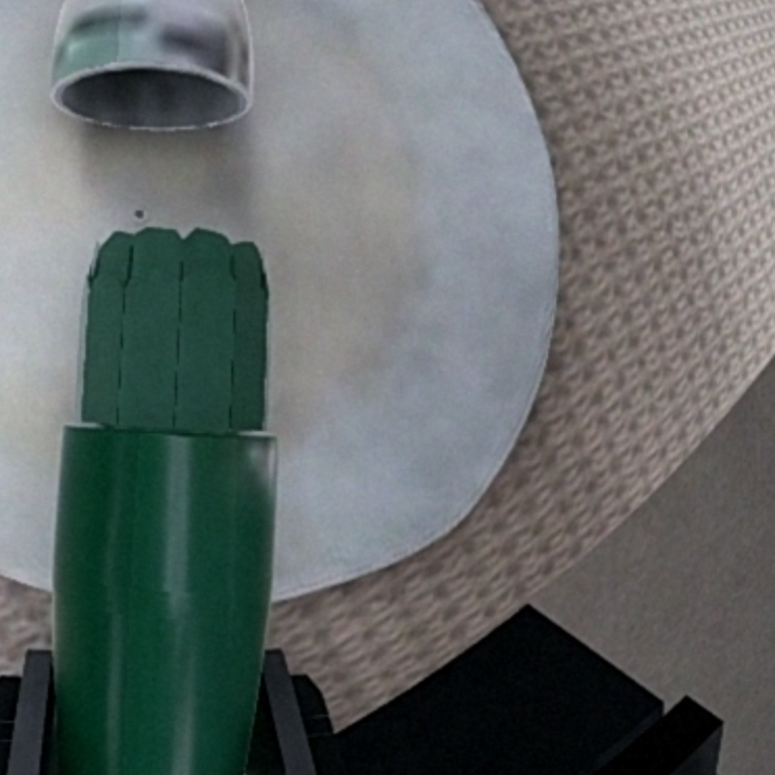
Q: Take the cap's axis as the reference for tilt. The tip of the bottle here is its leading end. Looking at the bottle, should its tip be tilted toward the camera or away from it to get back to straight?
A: toward
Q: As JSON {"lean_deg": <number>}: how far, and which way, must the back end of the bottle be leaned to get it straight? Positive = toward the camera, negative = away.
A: {"lean_deg": -10}
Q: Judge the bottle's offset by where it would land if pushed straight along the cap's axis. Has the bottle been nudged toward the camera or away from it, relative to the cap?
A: Toward it
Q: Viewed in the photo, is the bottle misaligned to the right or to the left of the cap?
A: Right
